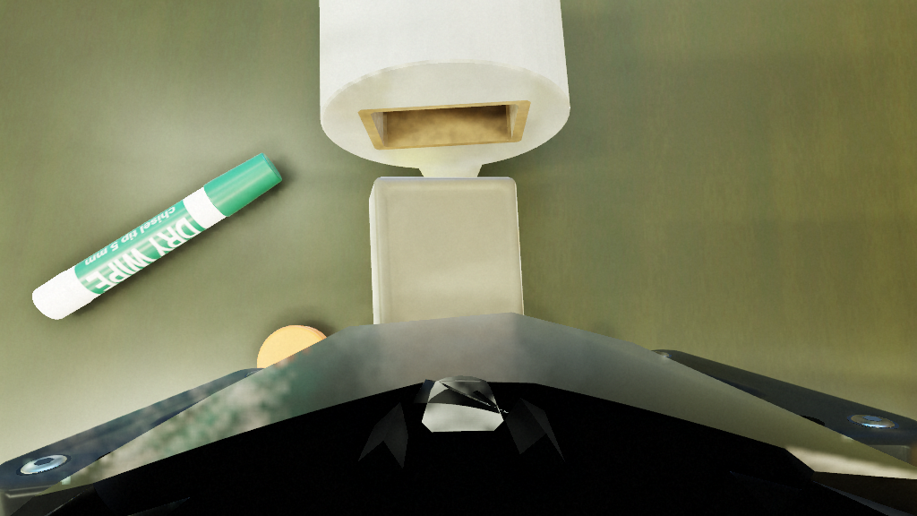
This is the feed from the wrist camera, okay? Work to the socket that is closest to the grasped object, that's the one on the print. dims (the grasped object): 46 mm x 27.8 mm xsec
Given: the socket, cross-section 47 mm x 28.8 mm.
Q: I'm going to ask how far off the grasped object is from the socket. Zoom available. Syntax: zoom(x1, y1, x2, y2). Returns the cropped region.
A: zoom(280, 0, 610, 330)
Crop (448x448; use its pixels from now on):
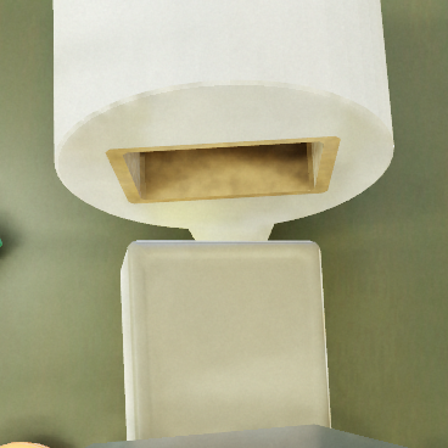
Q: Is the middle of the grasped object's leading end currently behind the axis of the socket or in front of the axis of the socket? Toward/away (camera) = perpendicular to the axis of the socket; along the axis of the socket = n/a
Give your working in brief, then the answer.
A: Leading end at (215, 252), socket at (225, 173)
Gap along the axis ≈ 19.8 mm
Pushed straight in, it lands at (212, 178)
Its miss has a component of 4.4 px away from the viewer
Scale that way ≈ 1.65 px/mm
Offset = 4.4 / 1.65 = 2.7 mm
Answer: Behind
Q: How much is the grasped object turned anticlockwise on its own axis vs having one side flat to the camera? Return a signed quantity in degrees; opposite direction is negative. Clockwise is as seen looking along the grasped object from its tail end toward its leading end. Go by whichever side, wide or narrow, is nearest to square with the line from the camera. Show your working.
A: Across its leading end, its midline runs from (124, 252) to (302, 252)
Square to the camera, that would run from (124, 256) to (306, 248)
So it's rolled about 12° clockwise
Answer: -12
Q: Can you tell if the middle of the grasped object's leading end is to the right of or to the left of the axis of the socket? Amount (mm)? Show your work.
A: Leading end at (215, 252), socket at (225, 173)
Gap along the axis ≈ 19.8 mm
Pushed straight in, it lands at (212, 178)
Its miss has a component of 13.4 px to the left
Scale that way ≈ 3.95 px/mm
Offset = 13.4 / 3.95 = 3.4 mm
Answer: Left, 3.4 mm
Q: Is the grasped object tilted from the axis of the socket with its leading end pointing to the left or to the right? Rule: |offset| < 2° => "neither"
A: neither
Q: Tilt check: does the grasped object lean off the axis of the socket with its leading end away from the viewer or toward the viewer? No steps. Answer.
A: Toward
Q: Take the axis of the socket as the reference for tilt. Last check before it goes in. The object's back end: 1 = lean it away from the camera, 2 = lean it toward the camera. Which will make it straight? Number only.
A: 2
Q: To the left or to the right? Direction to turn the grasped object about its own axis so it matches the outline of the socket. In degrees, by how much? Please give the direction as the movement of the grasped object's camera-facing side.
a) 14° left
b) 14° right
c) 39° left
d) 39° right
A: a
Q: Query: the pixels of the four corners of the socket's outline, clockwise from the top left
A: (121, 152), (324, 141), (314, 190), (141, 200)
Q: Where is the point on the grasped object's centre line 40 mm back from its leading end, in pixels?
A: (223, 412)
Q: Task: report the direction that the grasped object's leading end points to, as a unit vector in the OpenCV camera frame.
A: [-0.05, -1.00, 0.07]
